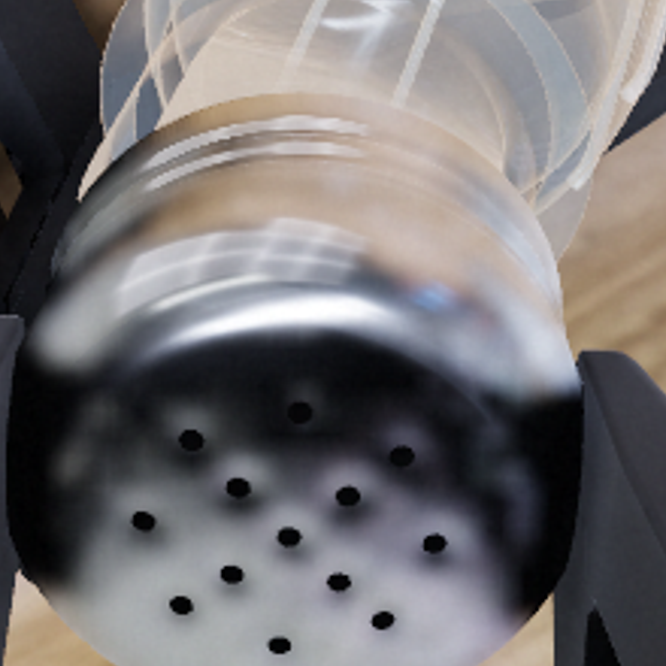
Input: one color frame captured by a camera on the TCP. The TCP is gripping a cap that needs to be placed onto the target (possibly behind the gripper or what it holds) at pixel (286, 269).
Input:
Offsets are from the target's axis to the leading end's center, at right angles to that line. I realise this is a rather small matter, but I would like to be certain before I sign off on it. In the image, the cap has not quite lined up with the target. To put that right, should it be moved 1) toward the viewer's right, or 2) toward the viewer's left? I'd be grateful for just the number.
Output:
2

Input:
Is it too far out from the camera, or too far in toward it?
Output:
Too far in toward the camera, 1 mm.

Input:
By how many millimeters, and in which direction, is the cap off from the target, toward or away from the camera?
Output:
1 mm toward the camera

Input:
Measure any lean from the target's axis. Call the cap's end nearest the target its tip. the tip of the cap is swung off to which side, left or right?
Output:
left

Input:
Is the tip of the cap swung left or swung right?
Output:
It's swung left.

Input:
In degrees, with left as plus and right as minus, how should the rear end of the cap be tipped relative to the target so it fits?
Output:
+10°

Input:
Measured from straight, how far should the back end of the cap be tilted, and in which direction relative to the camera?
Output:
10°, away from the camera
